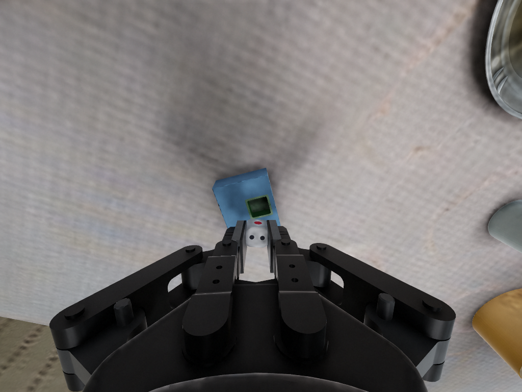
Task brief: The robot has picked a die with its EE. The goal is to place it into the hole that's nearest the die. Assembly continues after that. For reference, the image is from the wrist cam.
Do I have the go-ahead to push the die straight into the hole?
No. Swing the die's tail end 9.6° away from the camera, pivoting on its leading end. Twist it 20.2° counterclockwise, as seen from its tail end. Shift the die 3 mm right and 8 mm toward the camera. Then push it straight in.
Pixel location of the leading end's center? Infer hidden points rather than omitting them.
x=256, y=228
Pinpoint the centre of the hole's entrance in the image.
x=259, y=207
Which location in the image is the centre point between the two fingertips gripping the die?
x=256, y=235
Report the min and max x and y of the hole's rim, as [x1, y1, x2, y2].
[246, 196, 271, 217]
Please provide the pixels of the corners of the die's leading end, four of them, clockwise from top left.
x=247, y=218, x=268, y=219, x=266, y=238, x=245, y=237
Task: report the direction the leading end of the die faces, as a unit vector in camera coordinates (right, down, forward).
[-0.03, -0.26, 0.96]
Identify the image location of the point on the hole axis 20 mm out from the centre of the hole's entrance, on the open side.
x=259, y=219
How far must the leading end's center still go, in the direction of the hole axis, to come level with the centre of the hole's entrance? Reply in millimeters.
21 mm
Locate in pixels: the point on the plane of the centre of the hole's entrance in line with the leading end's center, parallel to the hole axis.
x=256, y=215
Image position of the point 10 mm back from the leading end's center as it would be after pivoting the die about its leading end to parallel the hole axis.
x=257, y=236
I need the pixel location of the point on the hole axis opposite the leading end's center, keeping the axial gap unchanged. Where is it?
x=259, y=220
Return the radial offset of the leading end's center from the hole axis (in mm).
8
